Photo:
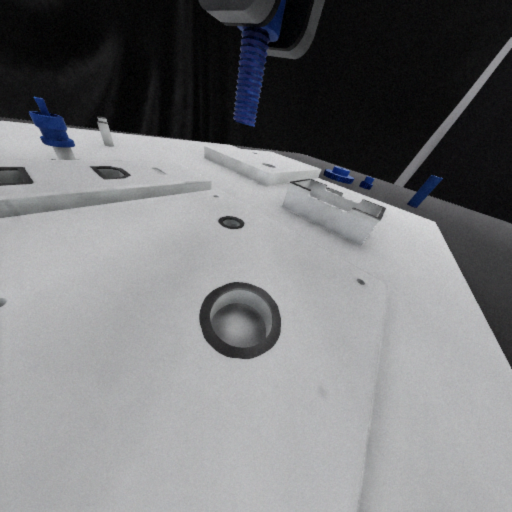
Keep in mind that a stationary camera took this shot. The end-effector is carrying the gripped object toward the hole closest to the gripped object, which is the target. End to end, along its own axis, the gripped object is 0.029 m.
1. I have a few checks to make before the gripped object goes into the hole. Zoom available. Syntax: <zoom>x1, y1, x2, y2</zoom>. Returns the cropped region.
<zoom>60, 0, 340, 280</zoom>
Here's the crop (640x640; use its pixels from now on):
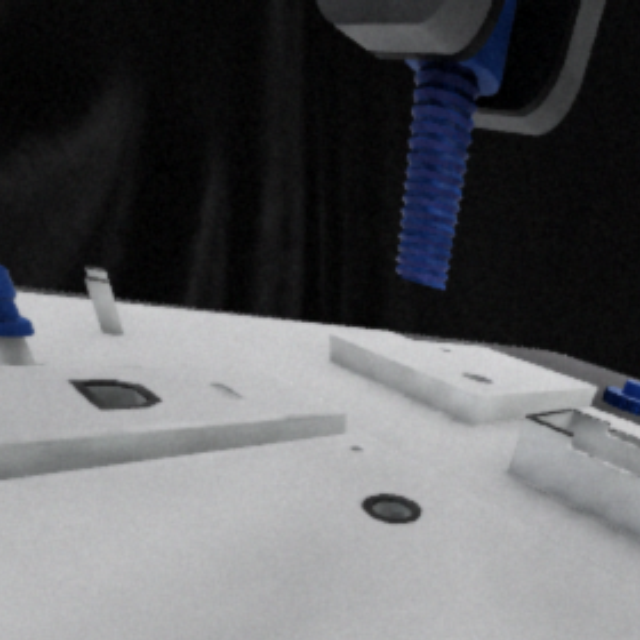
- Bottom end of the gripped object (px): (420, 282)
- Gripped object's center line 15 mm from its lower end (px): (440, 138)
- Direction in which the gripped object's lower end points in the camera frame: [-0.22, 0.74, 0.64]
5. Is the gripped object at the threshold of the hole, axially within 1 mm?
No
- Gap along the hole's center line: 38.6 mm
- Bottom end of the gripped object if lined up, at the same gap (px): (420, 283)
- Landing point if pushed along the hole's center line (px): (393, 501)
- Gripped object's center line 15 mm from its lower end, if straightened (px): (438, 138)
